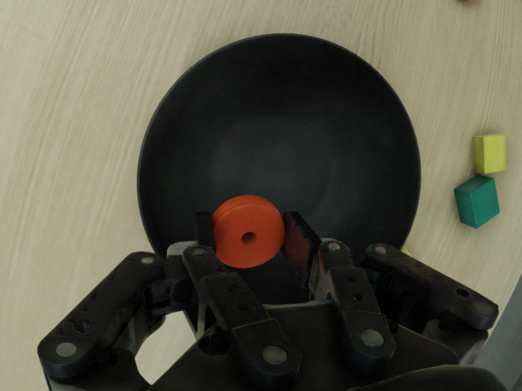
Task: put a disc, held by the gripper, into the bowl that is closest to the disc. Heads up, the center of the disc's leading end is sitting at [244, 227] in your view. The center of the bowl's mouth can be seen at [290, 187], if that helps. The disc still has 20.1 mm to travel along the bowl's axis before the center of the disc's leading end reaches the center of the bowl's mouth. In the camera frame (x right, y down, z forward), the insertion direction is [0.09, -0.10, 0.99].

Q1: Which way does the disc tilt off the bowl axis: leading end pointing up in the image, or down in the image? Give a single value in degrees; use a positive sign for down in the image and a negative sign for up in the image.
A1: -16
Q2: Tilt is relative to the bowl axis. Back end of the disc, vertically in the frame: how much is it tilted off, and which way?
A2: 16°, down
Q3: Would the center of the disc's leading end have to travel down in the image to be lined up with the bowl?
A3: No
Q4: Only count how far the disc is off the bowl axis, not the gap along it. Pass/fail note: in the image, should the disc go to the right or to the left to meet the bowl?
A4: To the right
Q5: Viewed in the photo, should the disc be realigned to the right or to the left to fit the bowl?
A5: Right
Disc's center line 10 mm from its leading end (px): [248, 238]
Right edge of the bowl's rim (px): [419, 186]
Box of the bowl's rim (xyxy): [139, 36, 418, 321]
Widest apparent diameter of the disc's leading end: 73 px
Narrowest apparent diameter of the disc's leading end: 61 px
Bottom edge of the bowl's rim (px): [279, 321]
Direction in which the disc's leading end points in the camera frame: [-0.02, -0.38, 0.93]
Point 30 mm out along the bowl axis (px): [303, 197]
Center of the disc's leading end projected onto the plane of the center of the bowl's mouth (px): [242, 217]
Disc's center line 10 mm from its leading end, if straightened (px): [246, 232]
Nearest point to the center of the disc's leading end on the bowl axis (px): [298, 193]
